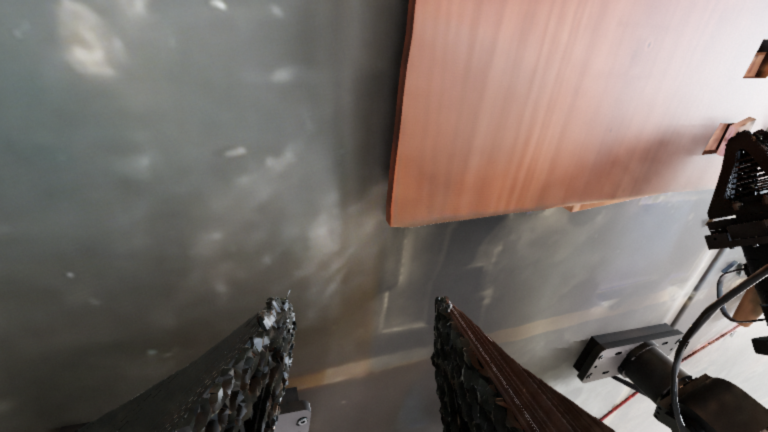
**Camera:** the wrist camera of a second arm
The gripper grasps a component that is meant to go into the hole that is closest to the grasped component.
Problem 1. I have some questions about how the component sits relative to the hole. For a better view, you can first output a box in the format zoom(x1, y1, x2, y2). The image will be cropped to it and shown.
zoom(650, 90, 750, 190)
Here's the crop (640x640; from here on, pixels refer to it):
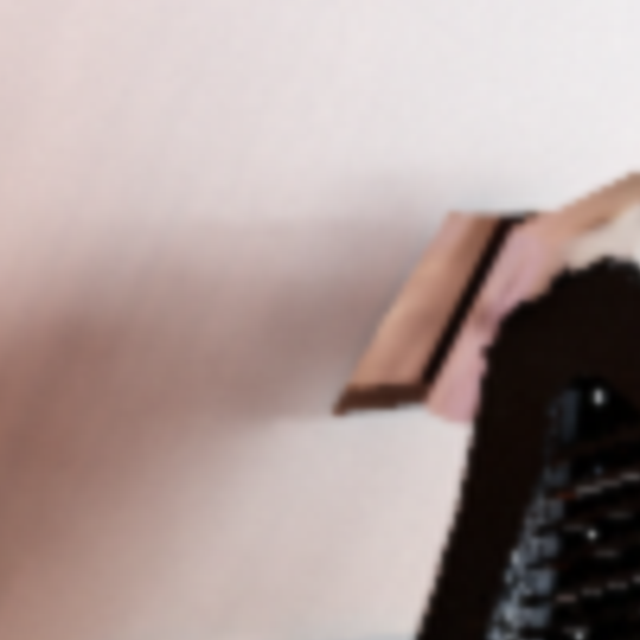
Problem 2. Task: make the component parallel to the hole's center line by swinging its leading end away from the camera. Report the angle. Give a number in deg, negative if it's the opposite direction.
0
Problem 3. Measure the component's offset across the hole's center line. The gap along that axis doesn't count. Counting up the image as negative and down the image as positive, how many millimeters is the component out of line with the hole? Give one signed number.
-4.4 mm
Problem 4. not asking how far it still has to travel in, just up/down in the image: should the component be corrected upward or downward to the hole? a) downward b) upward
a
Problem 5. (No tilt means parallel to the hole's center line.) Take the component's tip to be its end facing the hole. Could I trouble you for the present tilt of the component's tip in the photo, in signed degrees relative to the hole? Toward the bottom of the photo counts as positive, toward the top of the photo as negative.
-7°
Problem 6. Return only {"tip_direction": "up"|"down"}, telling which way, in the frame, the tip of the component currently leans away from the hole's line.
{"tip_direction": "up"}
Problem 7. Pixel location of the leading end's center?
(524, 294)
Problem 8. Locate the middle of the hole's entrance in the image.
(458, 310)
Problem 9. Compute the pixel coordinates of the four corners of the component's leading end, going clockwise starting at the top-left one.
(509, 221), (637, 167), (539, 362), (419, 413)
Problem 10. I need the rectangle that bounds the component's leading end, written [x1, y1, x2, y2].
[419, 167, 637, 413]
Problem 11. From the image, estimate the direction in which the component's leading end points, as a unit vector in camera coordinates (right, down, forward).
[-0.31, -0.58, 0.75]
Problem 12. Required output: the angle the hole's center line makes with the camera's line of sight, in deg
65°
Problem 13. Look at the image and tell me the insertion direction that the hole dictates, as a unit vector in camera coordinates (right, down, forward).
[-0.34, -0.48, 0.81]
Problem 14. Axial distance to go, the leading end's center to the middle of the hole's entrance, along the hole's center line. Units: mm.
6.8 mm
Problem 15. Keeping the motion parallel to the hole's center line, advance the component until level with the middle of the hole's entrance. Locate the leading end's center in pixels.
(473, 281)
